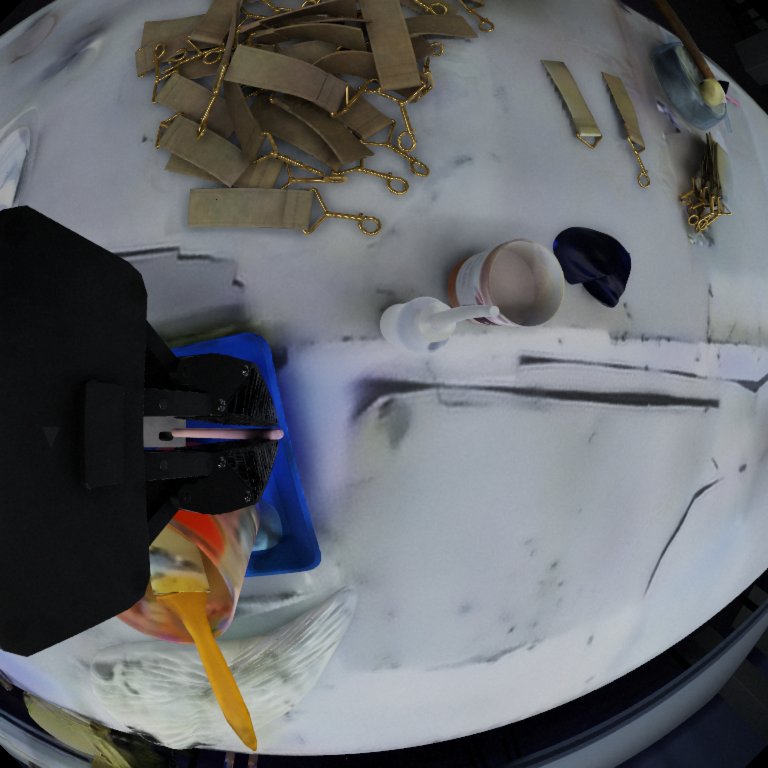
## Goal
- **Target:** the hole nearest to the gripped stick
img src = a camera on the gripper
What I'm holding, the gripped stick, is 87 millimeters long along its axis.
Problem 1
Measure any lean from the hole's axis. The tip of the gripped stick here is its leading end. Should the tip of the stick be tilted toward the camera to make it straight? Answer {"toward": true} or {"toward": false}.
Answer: {"toward": false}
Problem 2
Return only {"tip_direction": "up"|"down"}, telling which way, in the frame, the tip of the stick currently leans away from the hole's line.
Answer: {"tip_direction": "down"}
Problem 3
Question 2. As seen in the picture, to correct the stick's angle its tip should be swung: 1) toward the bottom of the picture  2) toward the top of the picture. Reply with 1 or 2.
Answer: 2
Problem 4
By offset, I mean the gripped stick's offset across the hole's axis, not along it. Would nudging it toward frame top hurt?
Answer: Yes
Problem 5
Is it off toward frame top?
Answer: Yes
